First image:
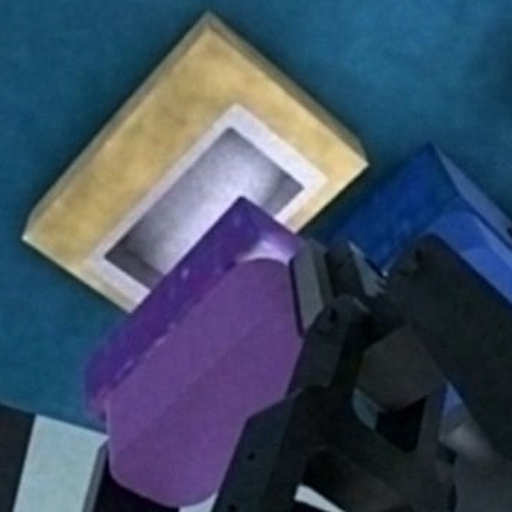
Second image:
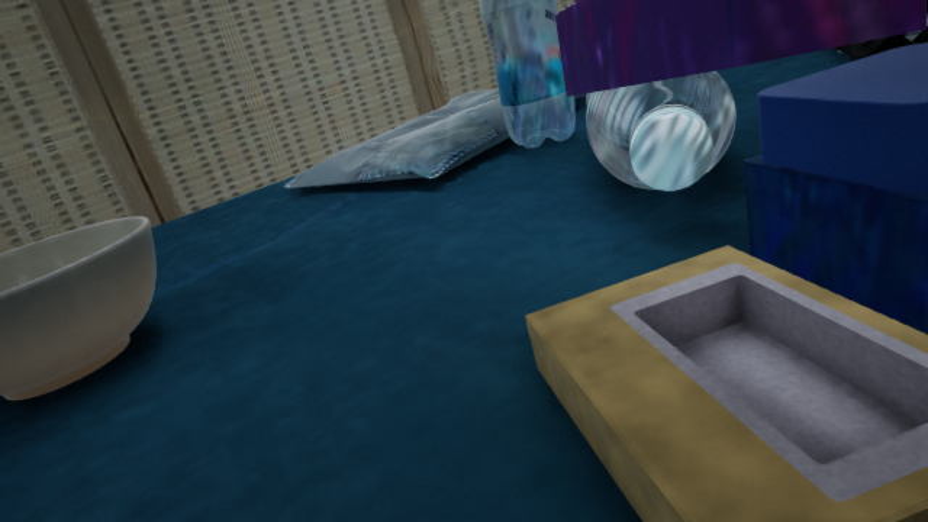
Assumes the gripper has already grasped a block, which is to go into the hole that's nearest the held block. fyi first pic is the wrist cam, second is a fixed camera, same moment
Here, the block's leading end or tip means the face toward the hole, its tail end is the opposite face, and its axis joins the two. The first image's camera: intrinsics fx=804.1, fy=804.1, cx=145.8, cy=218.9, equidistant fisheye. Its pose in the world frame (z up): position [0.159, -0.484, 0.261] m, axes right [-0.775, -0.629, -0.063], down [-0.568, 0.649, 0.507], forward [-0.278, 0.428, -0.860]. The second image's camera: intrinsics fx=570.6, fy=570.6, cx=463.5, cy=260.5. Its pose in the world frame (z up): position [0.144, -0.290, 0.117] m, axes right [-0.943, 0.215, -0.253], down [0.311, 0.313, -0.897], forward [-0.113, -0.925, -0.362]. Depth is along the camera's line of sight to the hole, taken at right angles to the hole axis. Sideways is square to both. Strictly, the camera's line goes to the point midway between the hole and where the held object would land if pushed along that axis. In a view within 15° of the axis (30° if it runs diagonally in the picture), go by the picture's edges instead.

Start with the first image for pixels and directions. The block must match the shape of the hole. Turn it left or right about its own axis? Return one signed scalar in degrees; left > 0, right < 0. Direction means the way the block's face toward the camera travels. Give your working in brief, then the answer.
Across its leading end, its midline runs from (128, 391) to (288, 228)
Matched to the hole, that would run from (128, 390) to (288, 228)
So it's rolled about 0°
Answer: 0
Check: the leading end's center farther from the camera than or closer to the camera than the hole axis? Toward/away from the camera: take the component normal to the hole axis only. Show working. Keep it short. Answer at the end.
The first image: leading end at (204, 314), hole at (201, 223)
The second image: leading end at (701, 71), hole at (770, 346)
Let g be the gap along the axis, d the offset away from the first image's camera, and s the offset to the right in the first image
s ≈ 1.1 mm
In the first image it looks 23.0 mm out along the axis: 0.51 g + 0.86 d = 23.0
In the second image it looks 51.4 mm out along the axis: 0.83 g - 0.12 d + 0.54 s = 51.4
Solving: g = 59.9 mm, d = -8.8 mm
Answer: closer
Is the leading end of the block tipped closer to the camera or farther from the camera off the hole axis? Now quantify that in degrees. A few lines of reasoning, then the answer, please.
Leading end at (204, 314)
30 mm back along its center line: (223, 393)
If it were straight, that would be at (204, 396)
The difference has a component of 2.2 px closer to the camera
At about 3.28 px/mm, that's 2.2 / 3.28 = 0.7 mm
Its tail end leans asin(0.7 / 30) = 1° that way, so its leading end points farther from the camera
Answer: farther, 1°
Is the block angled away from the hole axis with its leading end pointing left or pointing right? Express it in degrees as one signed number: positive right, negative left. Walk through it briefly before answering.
Leading end at (204, 314)
30 mm back along its center line: (223, 393)
If it were straight, that would be at (204, 396)
The difference has a component of 19.0 px right
At about 4.5 px/mm, that's 19.0 / 4.5 = 4.2 mm
Its tail end leans asin(4.2 / 30) = 8° that way, so its leading end points left
Answer: -8
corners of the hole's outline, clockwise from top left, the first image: (229, 124), (306, 187), (176, 309), (101, 257)
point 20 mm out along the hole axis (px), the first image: (201, 257)
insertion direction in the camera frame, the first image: [0.06, -0.51, 0.86]
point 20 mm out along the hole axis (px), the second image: (764, 263)
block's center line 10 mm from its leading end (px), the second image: (697, 15)
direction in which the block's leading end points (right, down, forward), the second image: [0.19, 0.95, 0.25]
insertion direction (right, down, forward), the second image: [0.25, 0.90, 0.36]
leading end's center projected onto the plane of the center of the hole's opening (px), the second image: (728, 338)
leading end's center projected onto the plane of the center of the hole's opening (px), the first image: (204, 199)
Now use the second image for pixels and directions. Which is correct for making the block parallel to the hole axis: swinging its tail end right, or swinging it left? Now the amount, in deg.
left, 1°
